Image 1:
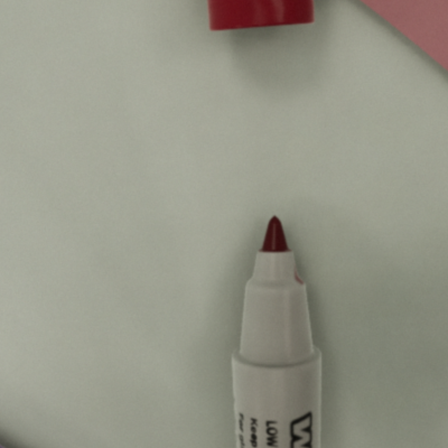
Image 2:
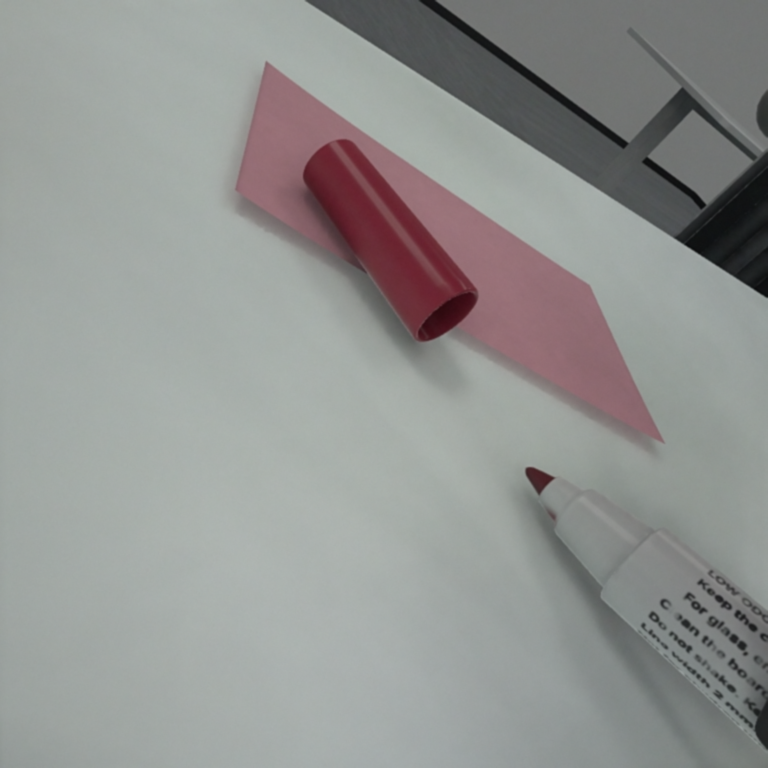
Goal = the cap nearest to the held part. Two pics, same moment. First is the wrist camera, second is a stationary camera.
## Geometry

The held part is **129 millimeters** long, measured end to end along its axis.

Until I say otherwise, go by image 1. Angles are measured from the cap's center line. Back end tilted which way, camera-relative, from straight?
Toward the camera.
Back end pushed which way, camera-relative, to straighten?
Away from the camera.
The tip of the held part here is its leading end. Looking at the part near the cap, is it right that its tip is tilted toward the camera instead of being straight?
No
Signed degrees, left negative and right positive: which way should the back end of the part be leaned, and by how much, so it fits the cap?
+4°
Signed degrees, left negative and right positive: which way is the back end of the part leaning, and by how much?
-4°
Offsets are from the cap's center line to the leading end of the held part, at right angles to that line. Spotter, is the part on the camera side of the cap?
No
